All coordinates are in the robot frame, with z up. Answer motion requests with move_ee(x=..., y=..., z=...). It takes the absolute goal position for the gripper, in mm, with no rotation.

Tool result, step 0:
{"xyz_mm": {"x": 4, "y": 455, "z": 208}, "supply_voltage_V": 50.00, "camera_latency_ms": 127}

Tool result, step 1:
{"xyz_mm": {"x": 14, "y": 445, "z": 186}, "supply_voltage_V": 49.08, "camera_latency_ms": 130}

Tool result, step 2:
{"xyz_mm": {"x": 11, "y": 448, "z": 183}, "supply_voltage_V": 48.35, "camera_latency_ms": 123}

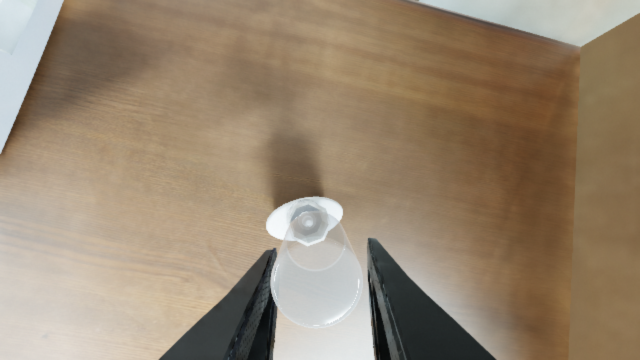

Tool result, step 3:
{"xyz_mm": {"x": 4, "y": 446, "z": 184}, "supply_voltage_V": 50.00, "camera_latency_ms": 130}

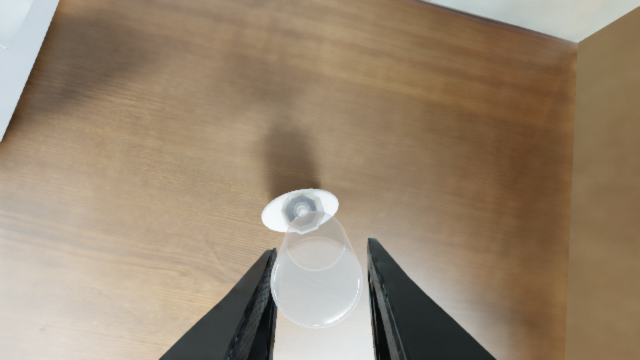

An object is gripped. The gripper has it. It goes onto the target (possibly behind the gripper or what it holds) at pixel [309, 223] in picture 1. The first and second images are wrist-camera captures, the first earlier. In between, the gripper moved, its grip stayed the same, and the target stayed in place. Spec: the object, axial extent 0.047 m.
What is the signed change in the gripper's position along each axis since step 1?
{"x": -10, "y": 1, "z": -2}

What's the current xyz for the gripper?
{"x": 4, "y": 446, "z": 184}
